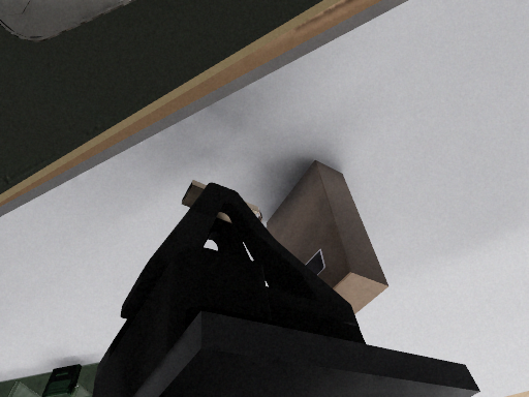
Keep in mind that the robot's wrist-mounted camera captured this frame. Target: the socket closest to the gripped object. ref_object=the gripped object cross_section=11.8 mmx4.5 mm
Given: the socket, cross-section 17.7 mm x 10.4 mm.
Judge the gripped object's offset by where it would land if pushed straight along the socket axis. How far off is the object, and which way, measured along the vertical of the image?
13.2 mm toward the top
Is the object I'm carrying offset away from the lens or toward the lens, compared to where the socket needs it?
It's offset away from the lens.
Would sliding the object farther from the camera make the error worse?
Yes
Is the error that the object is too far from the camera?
Yes
